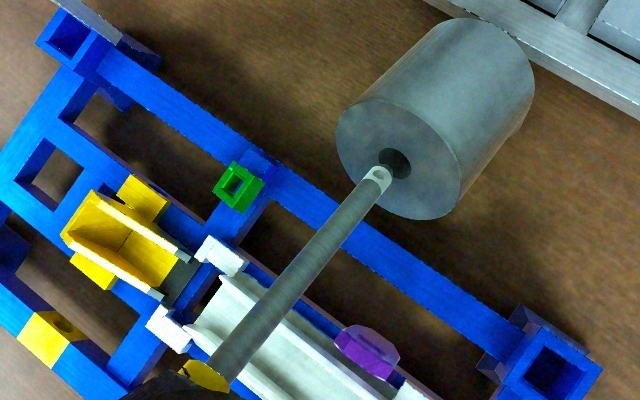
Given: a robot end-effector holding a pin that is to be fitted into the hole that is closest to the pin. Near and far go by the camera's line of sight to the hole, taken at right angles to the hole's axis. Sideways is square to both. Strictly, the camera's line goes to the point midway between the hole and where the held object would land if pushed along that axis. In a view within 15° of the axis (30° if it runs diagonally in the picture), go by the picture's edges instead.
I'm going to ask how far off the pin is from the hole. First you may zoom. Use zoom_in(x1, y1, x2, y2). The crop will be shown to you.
zoom_in(310, 120, 420, 230)
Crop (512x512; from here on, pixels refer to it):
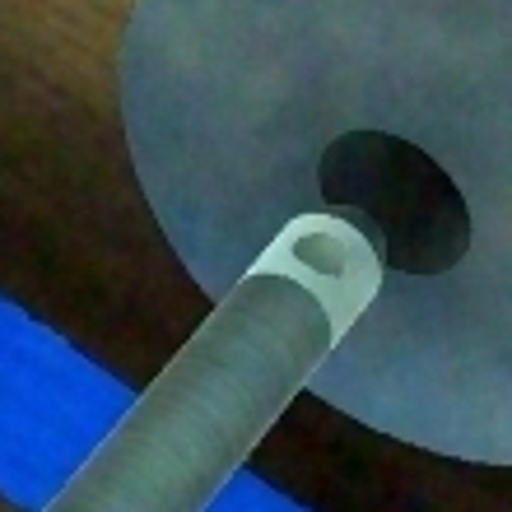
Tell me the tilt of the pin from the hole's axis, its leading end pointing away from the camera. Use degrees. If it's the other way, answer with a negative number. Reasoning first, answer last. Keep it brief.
If it were straight, the pin would be seen about 50° from end-on
It's seen about 41° from end-on
Its rear end leans 50 - 41 = 9° toward the camera, so its leading end points away from the camera
So: 9
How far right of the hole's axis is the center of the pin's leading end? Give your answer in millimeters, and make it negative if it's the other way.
-0.6
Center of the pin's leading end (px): (352, 233)
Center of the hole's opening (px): (394, 203)
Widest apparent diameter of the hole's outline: 177 px
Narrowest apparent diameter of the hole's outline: 115 px
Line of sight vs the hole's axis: 49°
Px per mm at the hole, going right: 15.7
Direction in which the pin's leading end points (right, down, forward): [0.49, -0.54, 0.68]
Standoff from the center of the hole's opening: 4.1 mm
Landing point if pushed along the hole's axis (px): (386, 196)
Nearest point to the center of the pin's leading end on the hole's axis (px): (360, 240)
